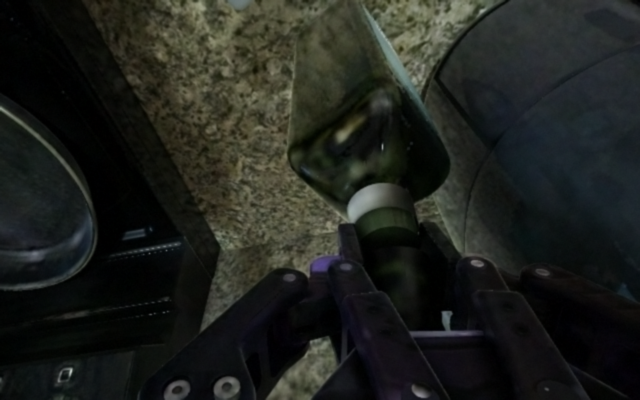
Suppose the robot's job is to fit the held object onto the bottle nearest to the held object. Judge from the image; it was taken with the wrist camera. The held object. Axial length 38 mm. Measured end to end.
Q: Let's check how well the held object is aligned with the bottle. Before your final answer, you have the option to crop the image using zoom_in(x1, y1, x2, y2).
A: zoom_in(310, 190, 480, 360)
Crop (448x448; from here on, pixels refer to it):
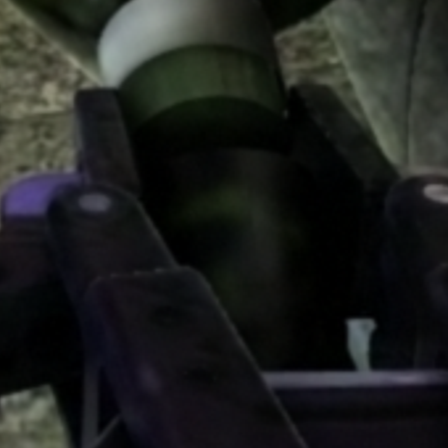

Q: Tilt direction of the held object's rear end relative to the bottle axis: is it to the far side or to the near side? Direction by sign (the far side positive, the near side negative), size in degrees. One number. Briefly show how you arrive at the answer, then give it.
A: If it were straight, the held object would be seen about 50° from end-on
It's seen about 63° from end-on
Its rear end leans 63 - 50 = 13° to the far side, so its leading end points to the near side
Answer: 13

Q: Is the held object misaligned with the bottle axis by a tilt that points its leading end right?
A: yes

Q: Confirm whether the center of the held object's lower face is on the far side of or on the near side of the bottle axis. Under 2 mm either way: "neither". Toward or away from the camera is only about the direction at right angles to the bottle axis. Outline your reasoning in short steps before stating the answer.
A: Leading end at (216, 199), bottle at (208, 156)
Gap along the axis ≈ 9.1 mm
Pushed straight on, it lands at (206, 156)
Its miss has a component of 0.9 px to the near side
Scale that way ≈ 4.18 px/mm
Offset = 0.9 / 4.18 = 0.2 mm
Answer: neither
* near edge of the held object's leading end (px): (203, 150)
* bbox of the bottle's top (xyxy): [123, 95, 293, 211]
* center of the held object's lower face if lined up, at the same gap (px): (217, 199)
